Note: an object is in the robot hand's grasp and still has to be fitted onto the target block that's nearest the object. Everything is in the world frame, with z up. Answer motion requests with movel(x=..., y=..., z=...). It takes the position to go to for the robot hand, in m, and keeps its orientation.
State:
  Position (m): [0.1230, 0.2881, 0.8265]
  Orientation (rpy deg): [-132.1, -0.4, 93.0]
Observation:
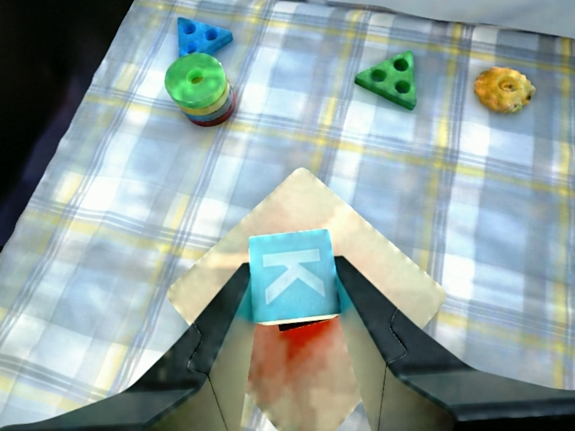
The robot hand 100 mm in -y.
movel(x=0.1230, y=0.1881, z=0.8265)
